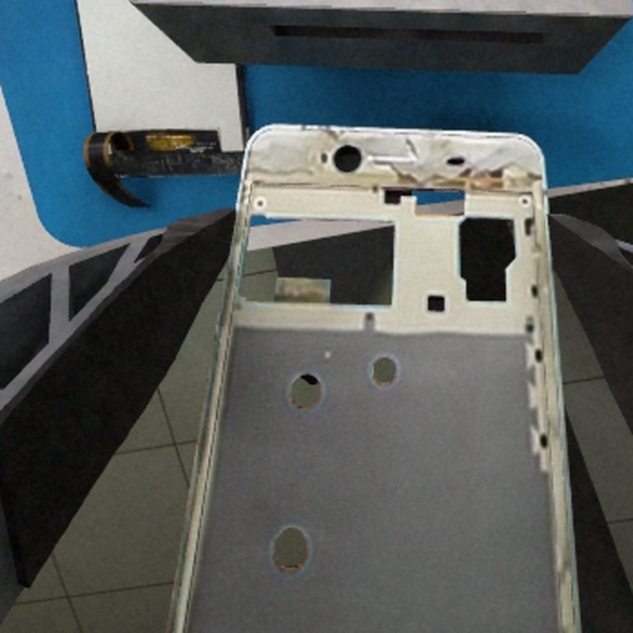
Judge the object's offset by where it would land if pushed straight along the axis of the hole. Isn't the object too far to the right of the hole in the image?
No

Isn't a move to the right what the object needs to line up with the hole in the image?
Yes

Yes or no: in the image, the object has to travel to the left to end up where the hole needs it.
No

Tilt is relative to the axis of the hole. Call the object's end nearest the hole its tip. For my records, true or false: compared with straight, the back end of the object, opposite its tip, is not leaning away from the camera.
True

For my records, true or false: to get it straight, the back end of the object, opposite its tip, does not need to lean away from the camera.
False

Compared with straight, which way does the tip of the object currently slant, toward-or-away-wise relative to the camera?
Away from the camera
